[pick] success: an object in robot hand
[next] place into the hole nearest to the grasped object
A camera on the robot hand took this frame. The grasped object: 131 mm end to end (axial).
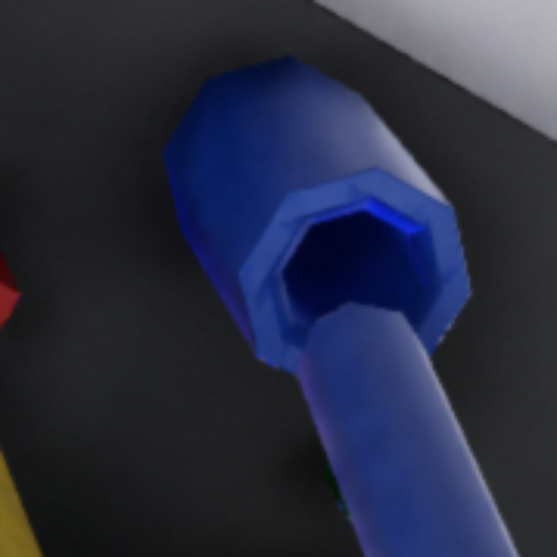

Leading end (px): [353, 344]
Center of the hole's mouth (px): [355, 284]
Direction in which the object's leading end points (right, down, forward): [-0.19, -0.49, 0.85]
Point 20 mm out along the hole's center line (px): [422, 379]
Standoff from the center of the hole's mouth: 14 mm
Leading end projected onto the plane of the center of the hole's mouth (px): [308, 277]
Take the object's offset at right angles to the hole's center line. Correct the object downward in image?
Yes
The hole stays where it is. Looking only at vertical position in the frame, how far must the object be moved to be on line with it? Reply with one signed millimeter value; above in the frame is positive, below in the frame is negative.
-1 mm
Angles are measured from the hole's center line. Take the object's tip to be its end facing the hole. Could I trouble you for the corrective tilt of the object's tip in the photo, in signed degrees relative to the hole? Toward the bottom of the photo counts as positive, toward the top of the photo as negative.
+4°
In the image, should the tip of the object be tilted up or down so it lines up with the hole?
down
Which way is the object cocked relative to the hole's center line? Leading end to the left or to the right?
Right
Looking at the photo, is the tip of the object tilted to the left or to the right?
To the right.
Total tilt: 5 degrees
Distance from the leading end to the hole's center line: 4 mm
